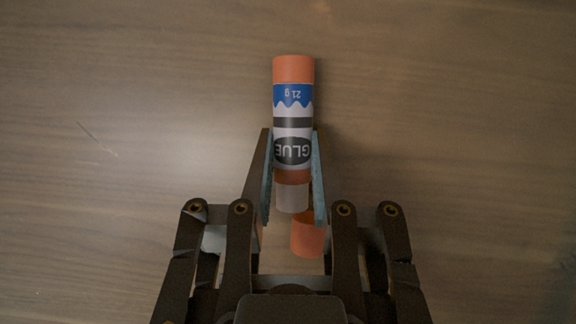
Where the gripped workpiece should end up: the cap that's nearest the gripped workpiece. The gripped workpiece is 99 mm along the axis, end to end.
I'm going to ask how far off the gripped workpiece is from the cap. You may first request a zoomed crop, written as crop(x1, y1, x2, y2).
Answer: crop(170, 90, 360, 280)
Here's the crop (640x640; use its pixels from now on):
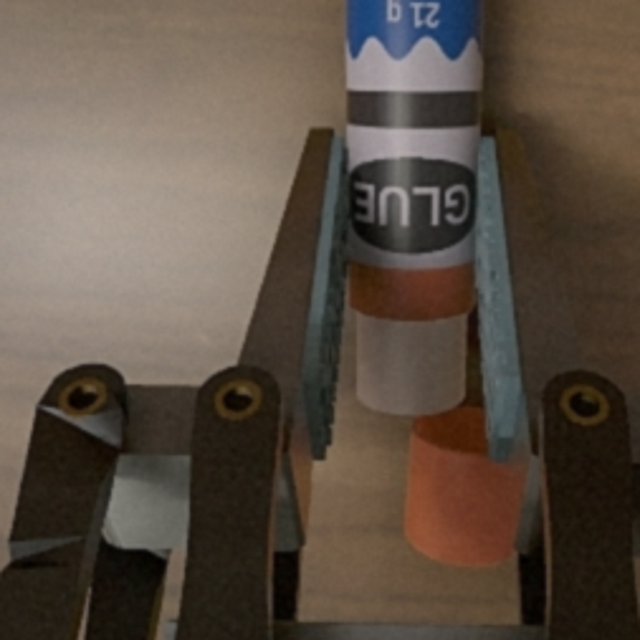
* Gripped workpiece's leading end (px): (410, 392)
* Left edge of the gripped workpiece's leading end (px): (357, 390)
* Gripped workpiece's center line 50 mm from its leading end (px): (413, 157)
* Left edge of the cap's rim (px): (417, 423)
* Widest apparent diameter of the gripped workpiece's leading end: 108 px
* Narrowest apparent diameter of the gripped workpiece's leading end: 43 px
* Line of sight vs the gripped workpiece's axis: 67°
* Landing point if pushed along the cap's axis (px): (408, 424)
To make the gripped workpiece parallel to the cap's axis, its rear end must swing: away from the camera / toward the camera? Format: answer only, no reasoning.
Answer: Away
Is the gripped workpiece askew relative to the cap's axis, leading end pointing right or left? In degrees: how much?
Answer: Right, 4°
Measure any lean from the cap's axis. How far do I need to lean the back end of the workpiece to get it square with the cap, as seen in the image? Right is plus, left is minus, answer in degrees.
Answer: 4°
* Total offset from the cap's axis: 13.8 mm
